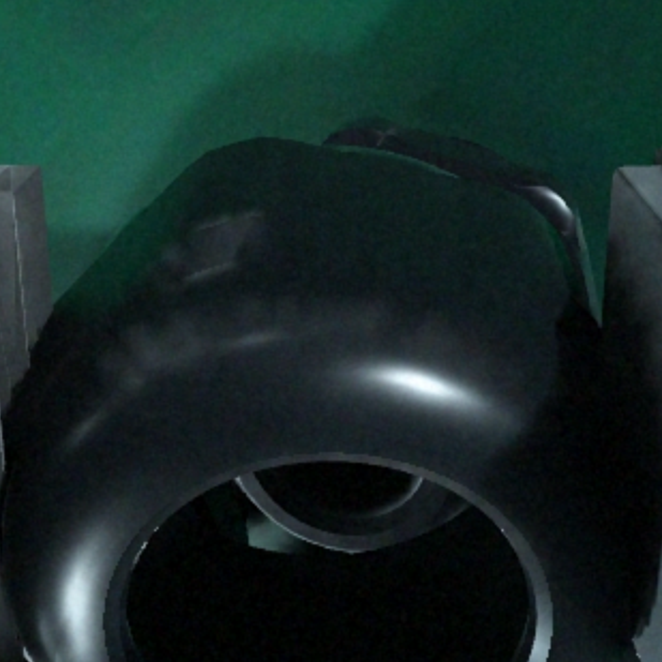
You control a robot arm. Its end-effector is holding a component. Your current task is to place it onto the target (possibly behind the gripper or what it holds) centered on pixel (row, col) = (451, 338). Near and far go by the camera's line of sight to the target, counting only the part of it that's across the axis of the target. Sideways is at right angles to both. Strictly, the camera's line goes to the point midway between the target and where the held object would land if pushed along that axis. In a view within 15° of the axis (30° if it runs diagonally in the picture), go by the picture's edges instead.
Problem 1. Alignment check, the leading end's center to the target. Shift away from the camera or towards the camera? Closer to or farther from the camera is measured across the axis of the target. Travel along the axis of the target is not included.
Away
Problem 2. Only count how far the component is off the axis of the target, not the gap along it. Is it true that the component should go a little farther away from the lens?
Yes
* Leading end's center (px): [321, 379]
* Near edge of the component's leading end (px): [433, 161]
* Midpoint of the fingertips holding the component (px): [323, 354]
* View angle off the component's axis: 32°
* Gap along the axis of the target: 9.3 mm
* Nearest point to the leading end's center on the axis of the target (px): [310, 508]
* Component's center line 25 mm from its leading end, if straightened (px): [206, 573]
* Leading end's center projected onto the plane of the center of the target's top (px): [350, 329]
